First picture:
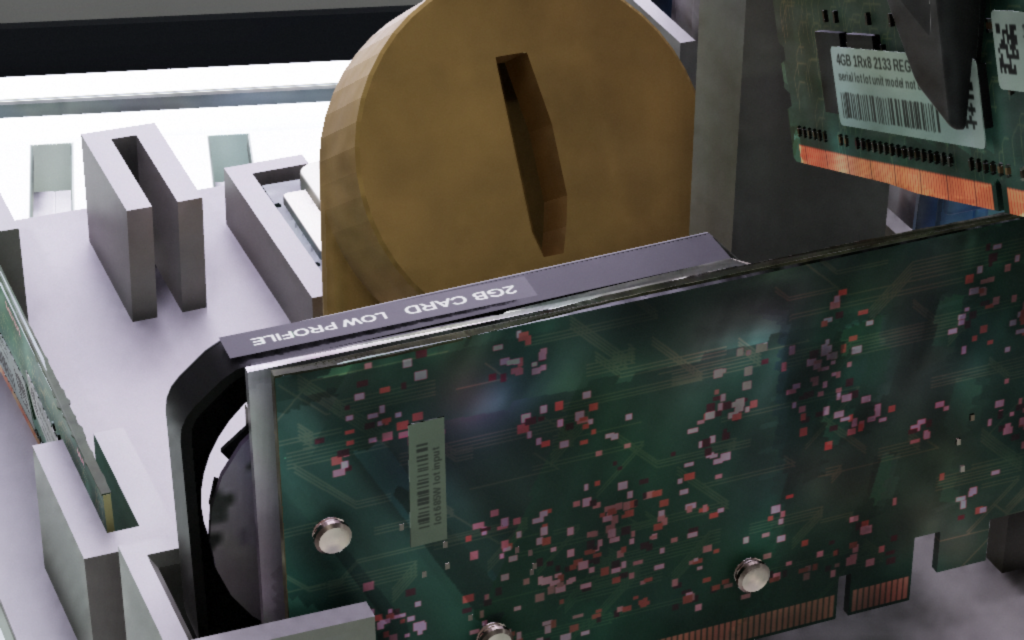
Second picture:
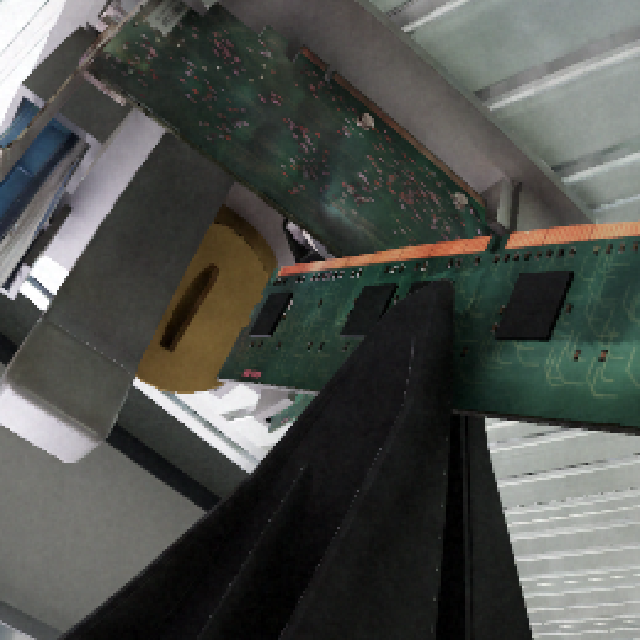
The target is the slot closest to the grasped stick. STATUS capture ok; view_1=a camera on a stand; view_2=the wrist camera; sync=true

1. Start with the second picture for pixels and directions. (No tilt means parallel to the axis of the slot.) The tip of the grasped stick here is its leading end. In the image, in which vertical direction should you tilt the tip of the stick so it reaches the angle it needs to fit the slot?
Up
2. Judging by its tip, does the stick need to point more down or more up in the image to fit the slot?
up
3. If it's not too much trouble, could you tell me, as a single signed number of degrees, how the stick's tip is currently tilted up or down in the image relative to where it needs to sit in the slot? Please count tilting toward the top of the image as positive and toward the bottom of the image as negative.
-4°
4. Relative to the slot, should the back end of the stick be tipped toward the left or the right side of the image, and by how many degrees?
Toward the left side, 12 degrees
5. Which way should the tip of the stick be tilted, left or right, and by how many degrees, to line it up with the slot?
Right, 12 degrees
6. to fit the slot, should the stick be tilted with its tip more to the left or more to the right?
right
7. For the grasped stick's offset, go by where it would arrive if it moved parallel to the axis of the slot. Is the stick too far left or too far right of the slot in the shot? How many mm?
Left, 3.2 mm
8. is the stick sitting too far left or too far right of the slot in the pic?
too far left
